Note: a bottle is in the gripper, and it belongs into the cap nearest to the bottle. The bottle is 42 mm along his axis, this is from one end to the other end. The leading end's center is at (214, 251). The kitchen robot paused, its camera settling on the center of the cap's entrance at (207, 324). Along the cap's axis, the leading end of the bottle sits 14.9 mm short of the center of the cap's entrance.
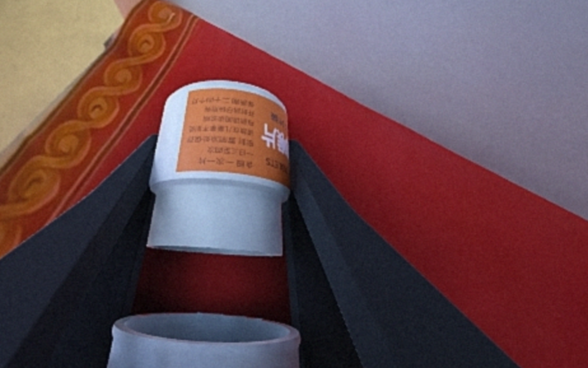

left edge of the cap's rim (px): (126, 320)
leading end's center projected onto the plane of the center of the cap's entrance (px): (209, 323)
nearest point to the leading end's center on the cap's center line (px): (213, 250)
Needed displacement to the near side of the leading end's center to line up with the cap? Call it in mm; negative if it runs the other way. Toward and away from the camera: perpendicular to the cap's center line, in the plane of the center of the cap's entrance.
+2.3
